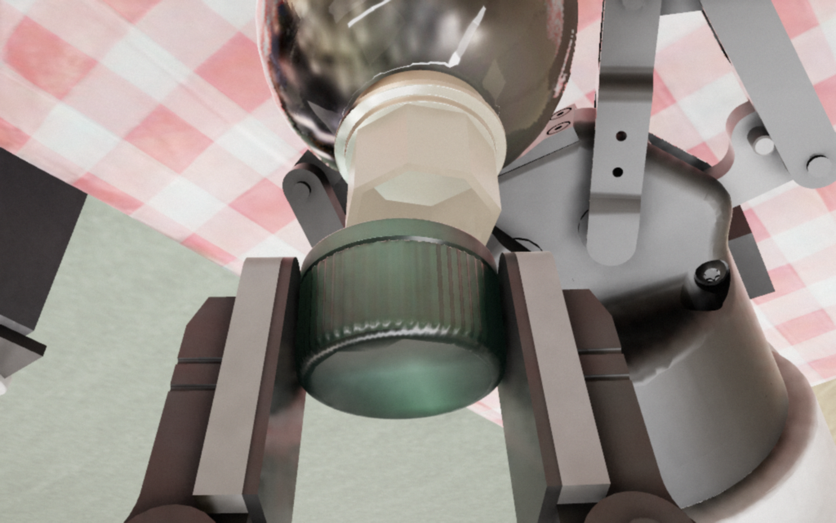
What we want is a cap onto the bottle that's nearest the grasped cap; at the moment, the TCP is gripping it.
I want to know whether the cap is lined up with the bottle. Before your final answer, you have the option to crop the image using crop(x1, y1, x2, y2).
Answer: crop(210, 110, 590, 490)
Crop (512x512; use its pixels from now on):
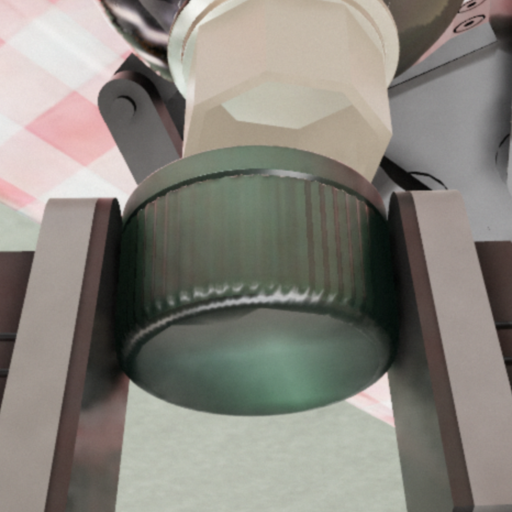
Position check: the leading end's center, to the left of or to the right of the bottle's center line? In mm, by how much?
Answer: Left, 4 mm
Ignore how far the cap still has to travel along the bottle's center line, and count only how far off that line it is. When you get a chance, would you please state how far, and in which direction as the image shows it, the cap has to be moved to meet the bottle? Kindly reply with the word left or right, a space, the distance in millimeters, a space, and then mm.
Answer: right 4 mm
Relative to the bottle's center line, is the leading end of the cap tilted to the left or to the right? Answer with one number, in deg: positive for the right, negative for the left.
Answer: -1.0
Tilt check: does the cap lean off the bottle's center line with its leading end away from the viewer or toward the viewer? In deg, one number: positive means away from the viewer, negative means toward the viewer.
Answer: -4.7
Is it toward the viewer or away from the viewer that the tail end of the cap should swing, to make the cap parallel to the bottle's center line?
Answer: Toward
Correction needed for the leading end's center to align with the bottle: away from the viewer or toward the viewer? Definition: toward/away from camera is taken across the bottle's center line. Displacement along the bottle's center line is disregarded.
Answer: Toward
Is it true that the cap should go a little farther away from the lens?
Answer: No
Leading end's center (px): [254, 224]
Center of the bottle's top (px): [285, 148]
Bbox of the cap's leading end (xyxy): [122, 143, 386, 290]
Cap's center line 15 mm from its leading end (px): [257, 345]
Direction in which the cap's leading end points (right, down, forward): [-0.03, -0.82, 0.57]
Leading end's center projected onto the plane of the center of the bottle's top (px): [255, 172]
